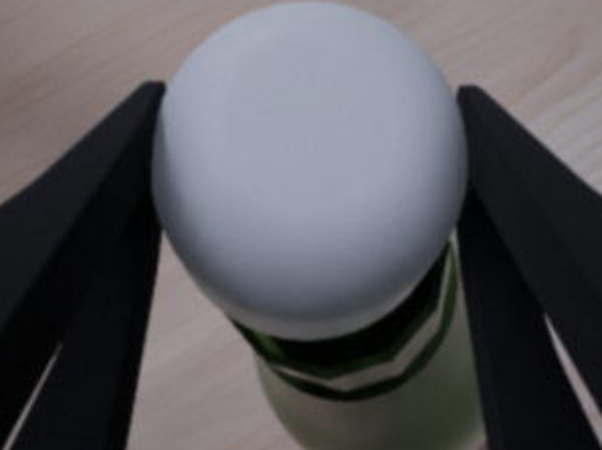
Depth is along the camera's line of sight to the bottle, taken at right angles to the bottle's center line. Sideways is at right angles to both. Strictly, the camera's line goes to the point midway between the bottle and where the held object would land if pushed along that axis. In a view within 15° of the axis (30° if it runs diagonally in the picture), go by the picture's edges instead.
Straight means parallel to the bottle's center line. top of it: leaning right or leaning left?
right

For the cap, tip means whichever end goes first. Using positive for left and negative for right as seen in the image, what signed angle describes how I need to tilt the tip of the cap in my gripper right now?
-8°

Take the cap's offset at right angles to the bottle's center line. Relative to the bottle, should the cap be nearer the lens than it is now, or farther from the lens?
Nearer

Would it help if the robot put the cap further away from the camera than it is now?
No

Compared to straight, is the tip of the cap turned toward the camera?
No

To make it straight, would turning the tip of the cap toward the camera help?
Yes
